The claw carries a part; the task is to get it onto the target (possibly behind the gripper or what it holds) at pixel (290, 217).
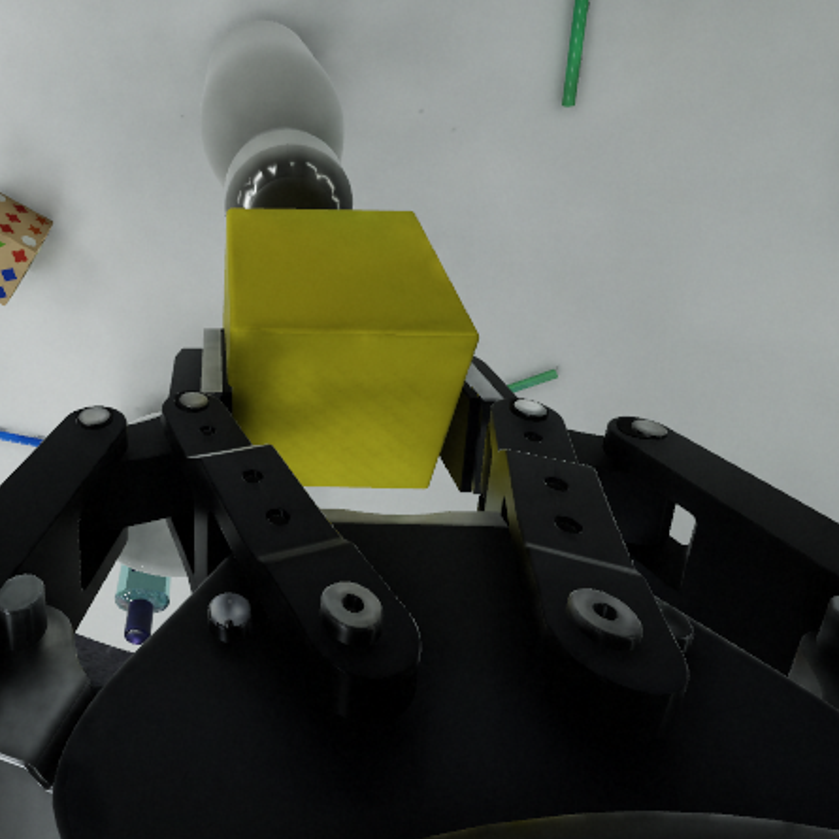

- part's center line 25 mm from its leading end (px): (323, 341)
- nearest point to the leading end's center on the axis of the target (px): (300, 261)
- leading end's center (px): (310, 282)
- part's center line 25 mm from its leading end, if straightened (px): (322, 331)

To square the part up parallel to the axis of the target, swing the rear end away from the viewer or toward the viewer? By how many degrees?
7.1 deg toward

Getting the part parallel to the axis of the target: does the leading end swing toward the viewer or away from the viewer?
away
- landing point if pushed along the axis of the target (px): (299, 236)
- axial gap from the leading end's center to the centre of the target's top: 31 mm

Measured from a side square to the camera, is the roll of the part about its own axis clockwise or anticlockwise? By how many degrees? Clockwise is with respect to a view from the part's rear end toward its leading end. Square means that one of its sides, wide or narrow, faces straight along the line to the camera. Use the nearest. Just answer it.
15.4 deg clockwise

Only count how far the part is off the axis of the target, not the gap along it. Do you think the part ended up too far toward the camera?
No
